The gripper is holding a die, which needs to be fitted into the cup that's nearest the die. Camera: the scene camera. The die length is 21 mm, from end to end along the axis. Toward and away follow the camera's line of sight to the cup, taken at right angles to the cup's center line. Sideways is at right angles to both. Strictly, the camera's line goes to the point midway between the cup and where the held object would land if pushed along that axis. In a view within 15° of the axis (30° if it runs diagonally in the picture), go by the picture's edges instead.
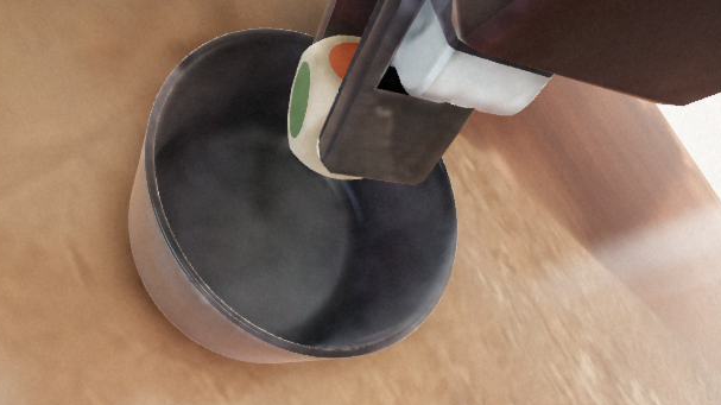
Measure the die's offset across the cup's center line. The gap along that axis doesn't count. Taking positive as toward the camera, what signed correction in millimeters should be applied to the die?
-2 mm
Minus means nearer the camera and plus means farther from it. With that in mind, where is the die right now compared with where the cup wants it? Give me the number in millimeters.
-2 mm
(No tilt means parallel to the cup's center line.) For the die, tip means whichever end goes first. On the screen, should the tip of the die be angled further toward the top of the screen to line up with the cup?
Yes
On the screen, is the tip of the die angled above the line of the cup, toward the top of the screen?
No
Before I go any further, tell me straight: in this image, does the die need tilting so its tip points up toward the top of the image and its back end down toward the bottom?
Yes
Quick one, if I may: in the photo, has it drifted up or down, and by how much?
Up, 4 mm
